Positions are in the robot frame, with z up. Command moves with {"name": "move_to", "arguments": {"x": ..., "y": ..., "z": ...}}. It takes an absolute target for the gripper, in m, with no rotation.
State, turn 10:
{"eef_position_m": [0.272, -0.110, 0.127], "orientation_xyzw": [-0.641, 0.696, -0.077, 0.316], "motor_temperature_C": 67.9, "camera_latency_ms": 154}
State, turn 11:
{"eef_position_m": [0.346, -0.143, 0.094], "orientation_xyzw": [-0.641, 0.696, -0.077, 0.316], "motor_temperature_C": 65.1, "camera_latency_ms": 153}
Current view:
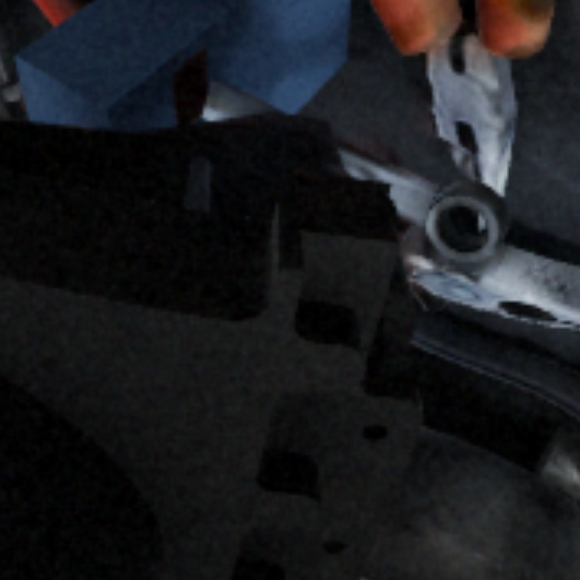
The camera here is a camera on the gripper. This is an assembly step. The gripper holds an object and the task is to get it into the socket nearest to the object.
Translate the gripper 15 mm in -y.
{"name": "move_to", "arguments": {"x": 0.346, "y": -0.158, "z": 0.094}}
